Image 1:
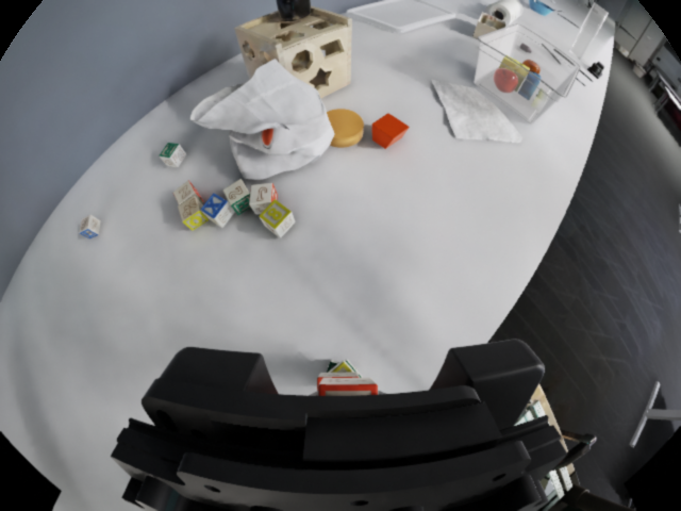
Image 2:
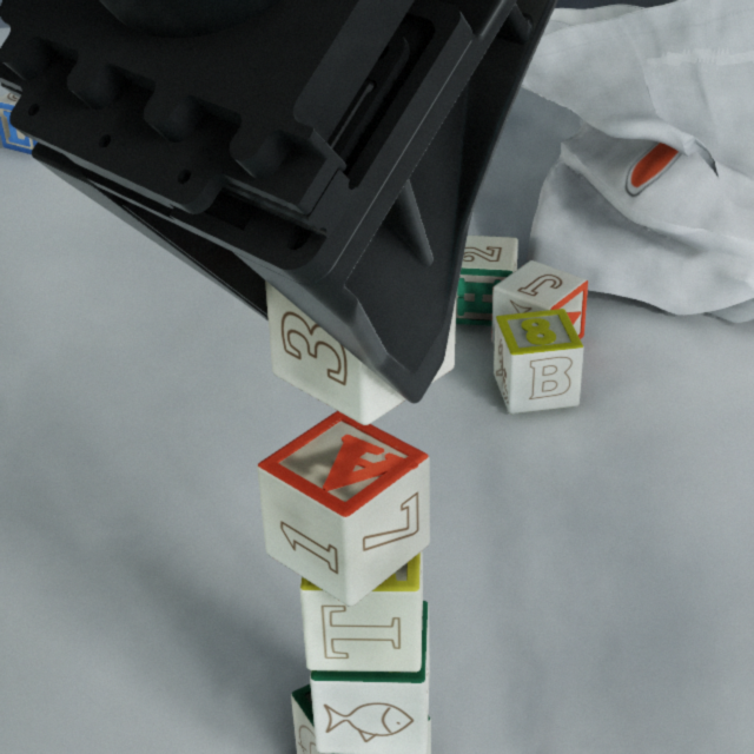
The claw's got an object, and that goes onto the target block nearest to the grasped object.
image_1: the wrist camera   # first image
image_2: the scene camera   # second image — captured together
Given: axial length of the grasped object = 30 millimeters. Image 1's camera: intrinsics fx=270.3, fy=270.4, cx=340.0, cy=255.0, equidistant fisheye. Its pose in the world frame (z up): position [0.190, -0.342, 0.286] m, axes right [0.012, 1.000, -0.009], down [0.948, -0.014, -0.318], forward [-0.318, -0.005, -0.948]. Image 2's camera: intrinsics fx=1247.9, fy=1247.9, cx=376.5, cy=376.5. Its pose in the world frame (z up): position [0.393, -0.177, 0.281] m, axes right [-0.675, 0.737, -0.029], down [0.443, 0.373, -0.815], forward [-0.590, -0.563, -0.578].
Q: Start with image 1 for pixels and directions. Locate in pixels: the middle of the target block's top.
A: (338, 397)

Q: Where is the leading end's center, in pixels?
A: (346, 401)

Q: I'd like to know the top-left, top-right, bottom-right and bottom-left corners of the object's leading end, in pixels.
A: (322, 377), (371, 377), (371, 423), (322, 423)

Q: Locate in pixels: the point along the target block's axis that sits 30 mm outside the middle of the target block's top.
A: (338, 406)

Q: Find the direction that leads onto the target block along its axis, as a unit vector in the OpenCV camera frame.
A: [0.01, 0.32, 0.95]

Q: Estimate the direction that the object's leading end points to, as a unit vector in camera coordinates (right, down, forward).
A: [0.00, 0.32, 0.95]

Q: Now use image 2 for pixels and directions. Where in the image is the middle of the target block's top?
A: (343, 458)

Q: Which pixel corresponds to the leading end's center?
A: (363, 372)

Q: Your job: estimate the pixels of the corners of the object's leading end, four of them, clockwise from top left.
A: (269, 375), (361, 321), (456, 369), (365, 429)

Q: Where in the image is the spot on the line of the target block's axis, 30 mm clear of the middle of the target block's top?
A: (337, 355)

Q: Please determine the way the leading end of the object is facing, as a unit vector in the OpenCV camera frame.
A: [0.02, 0.81, 0.58]

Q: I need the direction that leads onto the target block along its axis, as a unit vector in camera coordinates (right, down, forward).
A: [0.03, 0.82, 0.58]

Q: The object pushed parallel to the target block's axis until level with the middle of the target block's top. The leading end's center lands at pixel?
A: (367, 462)

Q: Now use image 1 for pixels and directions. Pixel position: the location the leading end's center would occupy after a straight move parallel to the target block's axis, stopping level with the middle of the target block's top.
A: (346, 393)

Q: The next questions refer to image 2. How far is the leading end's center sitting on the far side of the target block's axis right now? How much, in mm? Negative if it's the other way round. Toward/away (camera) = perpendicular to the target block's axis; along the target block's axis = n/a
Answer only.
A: -1.8

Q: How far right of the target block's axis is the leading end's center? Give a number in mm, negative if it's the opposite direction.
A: 5.7

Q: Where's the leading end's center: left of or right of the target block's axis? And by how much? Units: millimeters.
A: 5.7 mm right

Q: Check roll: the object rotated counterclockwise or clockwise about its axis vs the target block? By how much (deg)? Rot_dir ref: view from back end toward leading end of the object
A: 1° clockwise

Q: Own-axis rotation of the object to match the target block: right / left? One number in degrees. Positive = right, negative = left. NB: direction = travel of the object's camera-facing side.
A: 1
